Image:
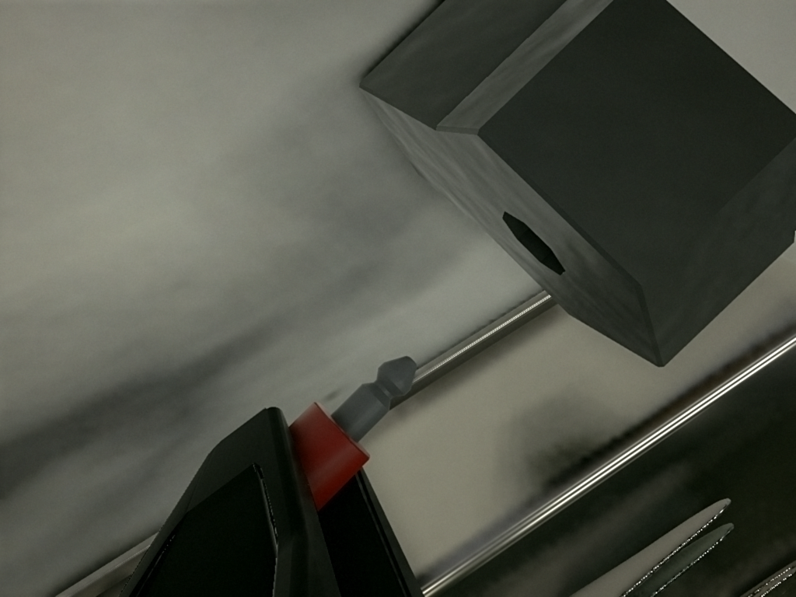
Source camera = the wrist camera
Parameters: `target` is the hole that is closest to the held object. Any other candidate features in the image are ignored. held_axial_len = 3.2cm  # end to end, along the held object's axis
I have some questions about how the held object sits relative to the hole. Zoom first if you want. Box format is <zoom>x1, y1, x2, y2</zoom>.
<zoom>300, 177, 720, 597</zoom>
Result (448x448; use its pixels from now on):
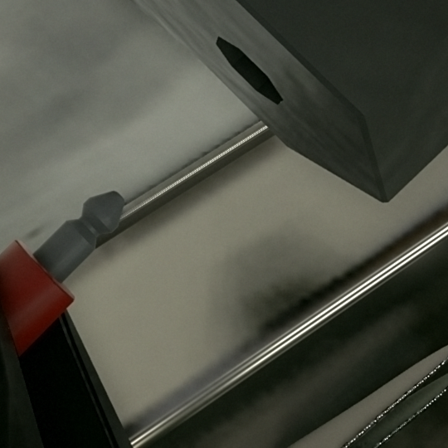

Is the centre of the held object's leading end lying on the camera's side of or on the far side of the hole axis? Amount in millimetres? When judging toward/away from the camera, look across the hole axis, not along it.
Far side, 3.8 mm

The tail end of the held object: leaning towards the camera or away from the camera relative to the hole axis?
Towards

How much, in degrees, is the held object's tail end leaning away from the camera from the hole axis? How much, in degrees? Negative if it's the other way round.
-8.0
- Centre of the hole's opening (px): [248, 71]
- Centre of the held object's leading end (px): [120, 195]
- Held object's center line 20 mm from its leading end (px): [22, 293]
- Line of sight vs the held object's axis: 85.1°
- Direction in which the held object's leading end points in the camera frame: [0.71, -0.69, 0.14]
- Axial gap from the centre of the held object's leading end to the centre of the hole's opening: 25.6 mm
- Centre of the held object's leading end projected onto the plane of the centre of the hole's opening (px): [245, 75]
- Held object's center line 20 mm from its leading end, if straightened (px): [22, 288]
